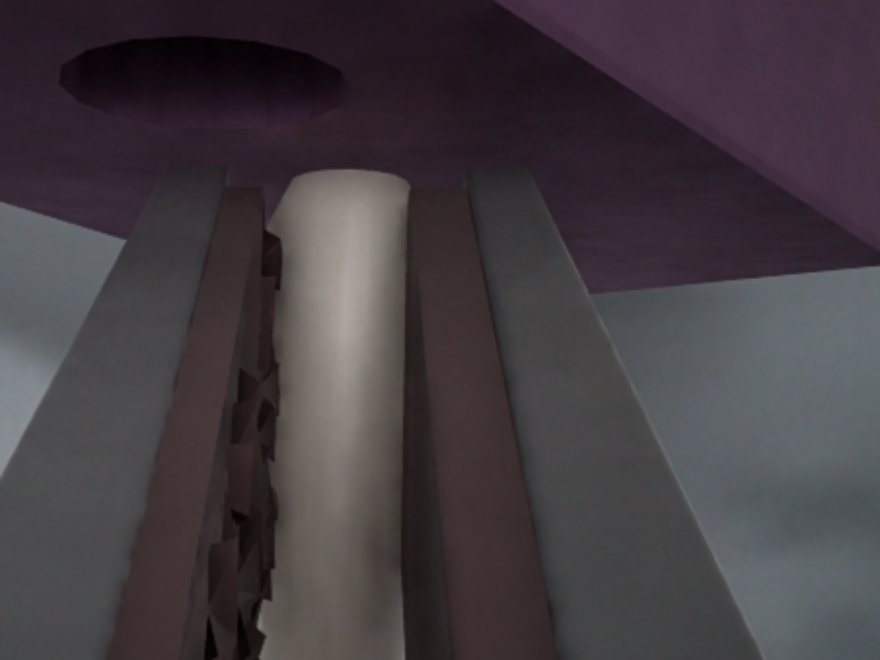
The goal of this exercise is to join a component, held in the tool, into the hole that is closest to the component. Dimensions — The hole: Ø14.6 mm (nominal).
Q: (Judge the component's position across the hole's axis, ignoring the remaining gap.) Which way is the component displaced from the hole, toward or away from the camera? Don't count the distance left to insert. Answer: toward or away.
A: away
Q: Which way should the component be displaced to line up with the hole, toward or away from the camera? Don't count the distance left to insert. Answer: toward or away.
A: toward
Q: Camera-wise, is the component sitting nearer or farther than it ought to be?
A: farther
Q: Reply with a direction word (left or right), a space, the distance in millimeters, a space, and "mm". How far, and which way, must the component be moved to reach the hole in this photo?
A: left 8 mm
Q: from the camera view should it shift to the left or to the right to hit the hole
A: to the left
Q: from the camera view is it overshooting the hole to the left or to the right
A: to the right
